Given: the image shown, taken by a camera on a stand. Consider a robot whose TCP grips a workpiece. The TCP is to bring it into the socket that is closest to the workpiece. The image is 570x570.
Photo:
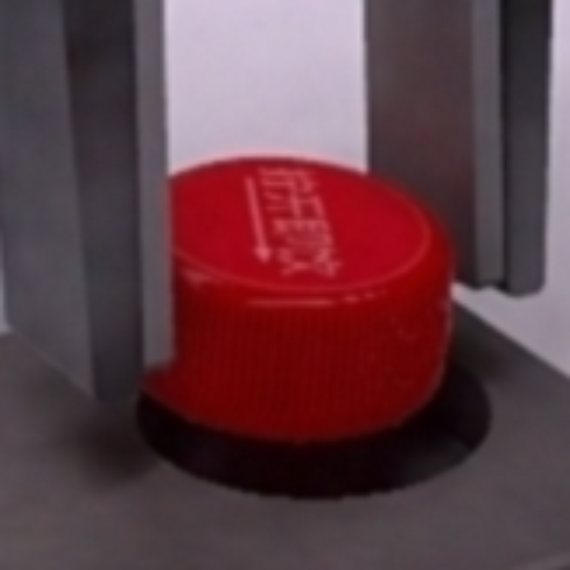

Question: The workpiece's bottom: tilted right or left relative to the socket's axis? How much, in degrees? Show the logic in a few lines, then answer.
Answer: Bottom at (279, 345)
10 mm back along its center line: (288, 245)
If it were straight, that would be at (278, 239)
The difference has a component of 9.9 px right
At about 11.09 px/mm, that's 9.9 / 11.09 = 0.9 mm
Its top leans asin(0.9 / 10) = 5° that way, so its bottom points left
Answer: left, 5°
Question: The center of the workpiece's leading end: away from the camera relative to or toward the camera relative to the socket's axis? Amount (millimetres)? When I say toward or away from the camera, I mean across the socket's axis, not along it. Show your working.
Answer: Bottom at (279, 345), socket at (312, 403)
Gap along the axis ≈ 3.9 mm
Pushed straight in, it lands at (280, 386)
Its miss has a component of 17.2 px away from the camera
Scale that way ≈ 5.23 px/mm
Offset = 17.2 / 5.23 = 3.3 mm
Answer: away, 3.3 mm
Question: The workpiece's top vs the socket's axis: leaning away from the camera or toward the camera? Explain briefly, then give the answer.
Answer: Bottom at (279, 345)
10 mm back along its center line: (288, 245)
If it were straight, that would be at (278, 239)
The difference has a component of 4.8 px toward the camera
At about 4.14 px/mm, that's 4.8 / 4.14 = 1.2 mm
Its top leans asin(1.2 / 10) = 7° that way, so its bottom points away from the camera
Answer: toward
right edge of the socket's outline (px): (490, 403)
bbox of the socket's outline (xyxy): [136, 327, 491, 499]
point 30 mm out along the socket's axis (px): (309, 74)
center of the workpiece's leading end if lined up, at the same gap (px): (312, 361)
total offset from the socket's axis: 4.4 mm
